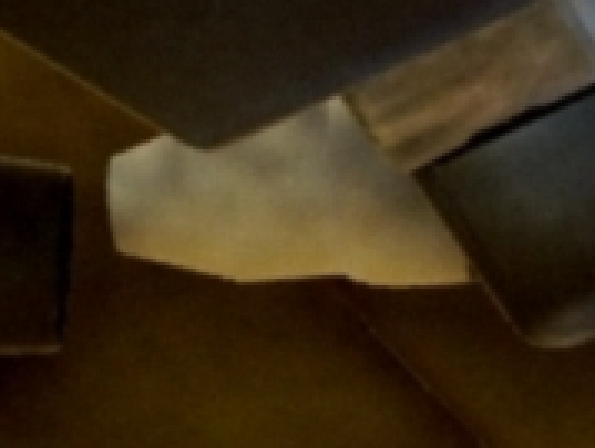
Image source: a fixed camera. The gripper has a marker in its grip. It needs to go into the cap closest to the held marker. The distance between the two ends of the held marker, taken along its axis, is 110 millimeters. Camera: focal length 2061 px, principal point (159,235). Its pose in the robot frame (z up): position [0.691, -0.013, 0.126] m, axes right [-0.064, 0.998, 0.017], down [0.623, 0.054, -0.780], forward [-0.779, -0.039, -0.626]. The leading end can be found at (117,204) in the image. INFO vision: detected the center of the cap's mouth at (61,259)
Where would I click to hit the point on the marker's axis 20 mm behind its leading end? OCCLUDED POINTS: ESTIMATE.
(356,185)

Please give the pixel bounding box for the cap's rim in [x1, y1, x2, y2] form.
[51, 170, 69, 347]

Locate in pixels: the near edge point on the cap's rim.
(53,259)

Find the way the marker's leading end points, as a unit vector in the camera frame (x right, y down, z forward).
[-0.99, 0.08, 0.15]

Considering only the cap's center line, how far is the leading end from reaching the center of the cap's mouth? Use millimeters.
4 mm

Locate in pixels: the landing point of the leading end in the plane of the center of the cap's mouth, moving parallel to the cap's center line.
(67,201)

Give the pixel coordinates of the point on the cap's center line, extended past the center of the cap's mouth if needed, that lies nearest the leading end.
(111,262)

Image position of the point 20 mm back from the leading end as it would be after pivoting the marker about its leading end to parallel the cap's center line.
(356,218)

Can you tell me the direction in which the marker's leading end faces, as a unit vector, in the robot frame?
[-0.01, -0.98, -0.17]

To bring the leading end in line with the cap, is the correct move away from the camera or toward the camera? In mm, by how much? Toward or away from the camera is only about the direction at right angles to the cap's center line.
Can't tell exactly from this view: probably between 10 mm toward and 5 mm away. I'd look again from closer, or from another side.

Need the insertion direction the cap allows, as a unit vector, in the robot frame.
[0.00, -1.00, 0.01]

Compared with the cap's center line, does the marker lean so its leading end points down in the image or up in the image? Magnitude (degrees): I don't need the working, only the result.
Down, 8°

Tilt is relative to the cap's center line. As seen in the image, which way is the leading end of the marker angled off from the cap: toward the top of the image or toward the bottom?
bottom

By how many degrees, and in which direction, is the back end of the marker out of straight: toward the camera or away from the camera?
7°, toward the camera

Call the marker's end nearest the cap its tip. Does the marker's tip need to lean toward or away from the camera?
It needs to lean toward the camera.

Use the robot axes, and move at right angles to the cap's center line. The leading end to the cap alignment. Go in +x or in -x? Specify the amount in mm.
+x, 5 mm

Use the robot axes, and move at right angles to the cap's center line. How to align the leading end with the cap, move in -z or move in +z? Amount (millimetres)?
-z, 2 mm
